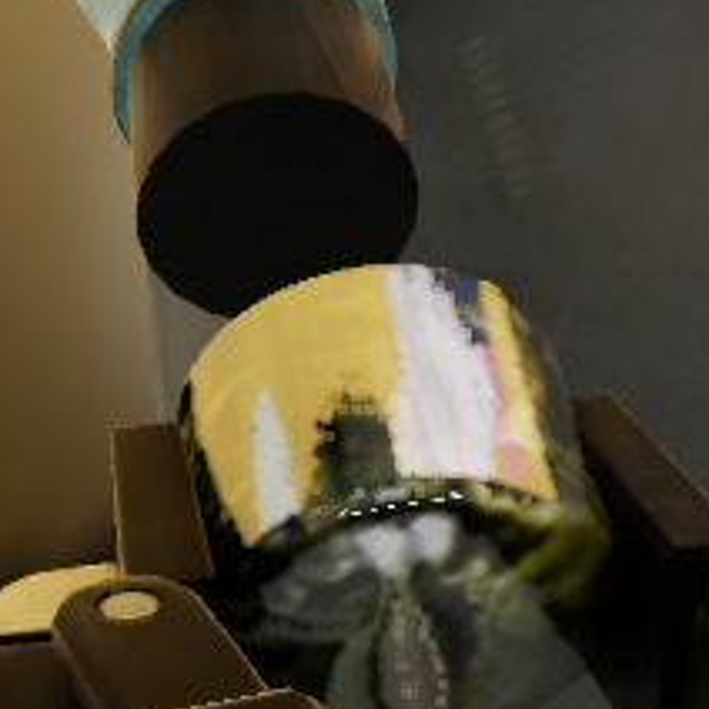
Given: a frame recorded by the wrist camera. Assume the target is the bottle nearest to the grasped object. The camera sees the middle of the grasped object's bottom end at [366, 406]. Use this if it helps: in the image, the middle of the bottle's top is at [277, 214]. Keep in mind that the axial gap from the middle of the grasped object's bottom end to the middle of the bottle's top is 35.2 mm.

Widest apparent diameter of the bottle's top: 286 px
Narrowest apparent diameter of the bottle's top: 227 px
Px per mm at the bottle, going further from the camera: 6.8
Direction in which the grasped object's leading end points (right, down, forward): [-0.04, -0.72, 0.69]
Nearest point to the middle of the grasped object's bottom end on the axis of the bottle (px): [314, 418]
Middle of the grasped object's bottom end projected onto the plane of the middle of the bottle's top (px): [323, 203]
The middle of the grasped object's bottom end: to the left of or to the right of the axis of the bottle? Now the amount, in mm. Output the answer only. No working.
Right, 5 mm
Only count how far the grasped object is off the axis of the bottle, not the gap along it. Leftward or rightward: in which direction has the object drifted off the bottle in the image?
Rightward
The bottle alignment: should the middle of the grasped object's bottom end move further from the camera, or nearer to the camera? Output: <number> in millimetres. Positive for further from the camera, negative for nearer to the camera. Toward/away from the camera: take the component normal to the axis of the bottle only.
0
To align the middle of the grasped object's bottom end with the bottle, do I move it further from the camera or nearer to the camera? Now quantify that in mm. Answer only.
0 mm
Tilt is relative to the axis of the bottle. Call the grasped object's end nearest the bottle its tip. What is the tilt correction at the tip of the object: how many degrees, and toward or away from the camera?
2.3° away from the camera
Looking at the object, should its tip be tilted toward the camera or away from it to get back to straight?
away
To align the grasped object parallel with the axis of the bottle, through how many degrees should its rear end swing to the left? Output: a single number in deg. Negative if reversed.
-0.6
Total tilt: 2.3 degrees
